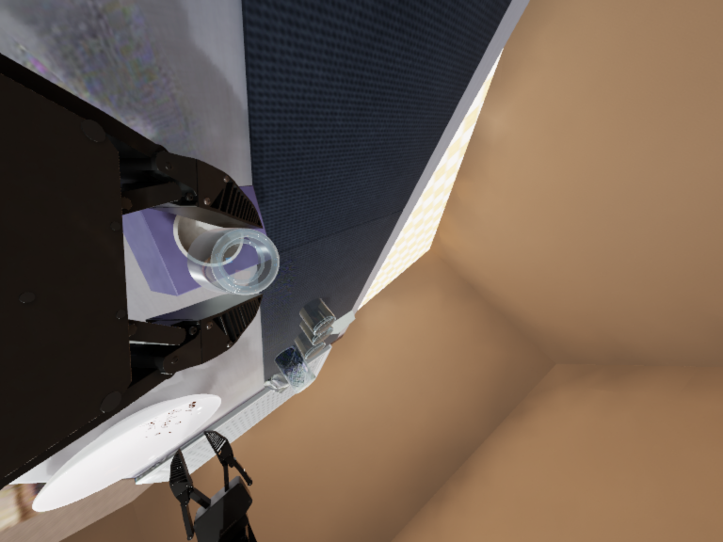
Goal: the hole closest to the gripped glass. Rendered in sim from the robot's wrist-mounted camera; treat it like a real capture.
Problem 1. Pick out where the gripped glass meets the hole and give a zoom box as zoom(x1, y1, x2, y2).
zoom(100, 160, 310, 370)
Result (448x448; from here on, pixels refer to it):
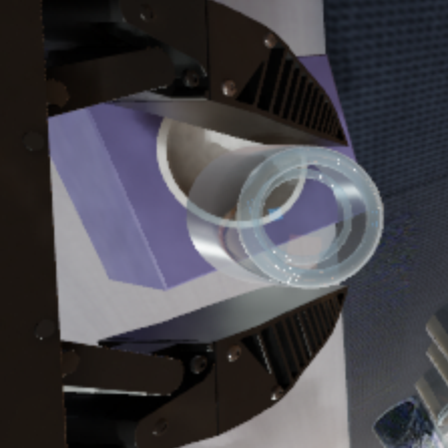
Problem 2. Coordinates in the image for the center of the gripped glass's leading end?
(269, 214)
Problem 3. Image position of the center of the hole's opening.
(241, 157)
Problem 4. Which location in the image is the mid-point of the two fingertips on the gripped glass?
(316, 215)
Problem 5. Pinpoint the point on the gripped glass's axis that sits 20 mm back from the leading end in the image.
(290, 216)
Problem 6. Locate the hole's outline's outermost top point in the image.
(235, 91)
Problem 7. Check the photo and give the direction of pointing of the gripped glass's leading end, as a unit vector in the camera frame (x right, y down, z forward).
[-0.74, -0.05, 0.67]
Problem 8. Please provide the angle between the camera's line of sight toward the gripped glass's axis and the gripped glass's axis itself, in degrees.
18.0°
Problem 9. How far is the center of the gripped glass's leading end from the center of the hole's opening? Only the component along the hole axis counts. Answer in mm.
28.3 mm
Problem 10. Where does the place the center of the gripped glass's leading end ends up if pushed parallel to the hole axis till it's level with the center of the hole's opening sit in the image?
(227, 213)
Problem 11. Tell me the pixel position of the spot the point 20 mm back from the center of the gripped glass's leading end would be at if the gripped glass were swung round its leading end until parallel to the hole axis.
(303, 216)
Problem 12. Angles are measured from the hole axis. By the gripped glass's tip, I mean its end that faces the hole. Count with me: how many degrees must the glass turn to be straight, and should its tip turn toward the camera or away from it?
12.3 degrees, toward the camera.
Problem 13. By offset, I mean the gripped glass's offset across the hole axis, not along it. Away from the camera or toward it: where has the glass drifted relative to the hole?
Toward it
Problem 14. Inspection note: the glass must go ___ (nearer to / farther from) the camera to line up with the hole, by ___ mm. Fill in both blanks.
Farther from, 6.8 mm
